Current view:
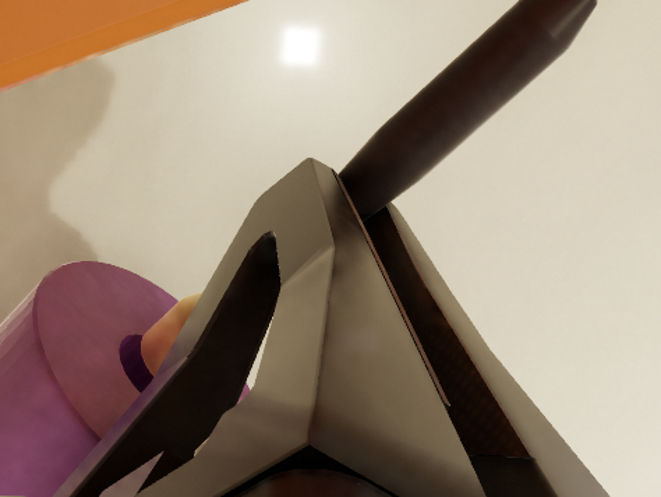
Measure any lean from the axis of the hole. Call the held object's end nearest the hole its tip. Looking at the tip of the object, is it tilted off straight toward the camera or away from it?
Away
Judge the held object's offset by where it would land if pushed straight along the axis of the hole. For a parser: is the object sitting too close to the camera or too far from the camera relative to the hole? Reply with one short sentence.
It is too far from the camera.
